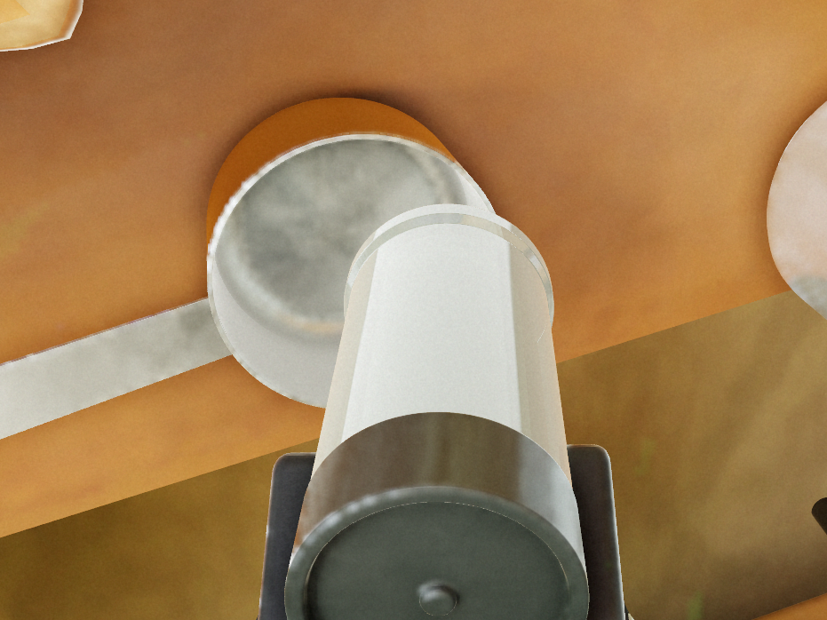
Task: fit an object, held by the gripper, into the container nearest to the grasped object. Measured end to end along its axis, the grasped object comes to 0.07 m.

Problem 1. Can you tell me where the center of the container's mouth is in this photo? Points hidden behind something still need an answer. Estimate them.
(362, 282)

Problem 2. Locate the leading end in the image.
(449, 300)

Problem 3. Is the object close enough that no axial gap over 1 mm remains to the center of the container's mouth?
no

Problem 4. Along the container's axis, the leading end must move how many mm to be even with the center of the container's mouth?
25.5 mm

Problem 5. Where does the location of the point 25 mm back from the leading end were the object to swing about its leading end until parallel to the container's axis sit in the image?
(490, 376)

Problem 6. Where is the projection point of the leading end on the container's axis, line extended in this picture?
(387, 347)

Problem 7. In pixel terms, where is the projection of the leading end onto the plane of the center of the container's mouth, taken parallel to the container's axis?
(417, 239)

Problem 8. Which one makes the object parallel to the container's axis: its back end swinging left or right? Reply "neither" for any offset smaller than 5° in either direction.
right

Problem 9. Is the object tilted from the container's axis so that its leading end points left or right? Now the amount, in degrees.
14° right

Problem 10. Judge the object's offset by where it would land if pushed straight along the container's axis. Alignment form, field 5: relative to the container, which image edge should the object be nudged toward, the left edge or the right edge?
Left edge

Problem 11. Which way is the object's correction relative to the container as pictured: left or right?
Left

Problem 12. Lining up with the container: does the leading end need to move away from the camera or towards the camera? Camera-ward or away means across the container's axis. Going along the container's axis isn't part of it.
away

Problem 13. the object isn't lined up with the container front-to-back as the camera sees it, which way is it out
forward, toward the camera
